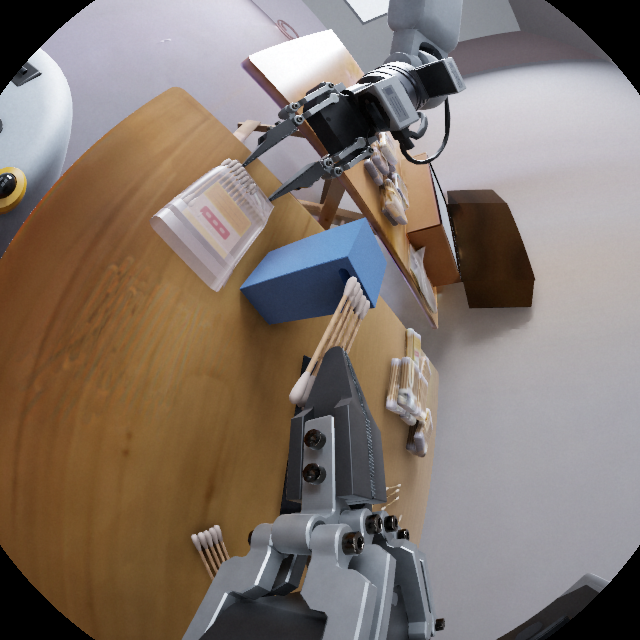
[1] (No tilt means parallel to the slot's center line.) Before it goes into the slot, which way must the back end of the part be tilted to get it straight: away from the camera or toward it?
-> The back end must be tilted 3° toward the camera.
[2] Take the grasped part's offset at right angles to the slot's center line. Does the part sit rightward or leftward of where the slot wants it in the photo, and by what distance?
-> Rightward, 6.5 mm
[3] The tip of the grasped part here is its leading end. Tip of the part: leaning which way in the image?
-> Right
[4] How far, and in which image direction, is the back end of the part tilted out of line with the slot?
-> 3° to the left
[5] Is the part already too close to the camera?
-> Yes
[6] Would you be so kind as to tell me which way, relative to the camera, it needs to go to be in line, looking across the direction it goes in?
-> Away from the camera
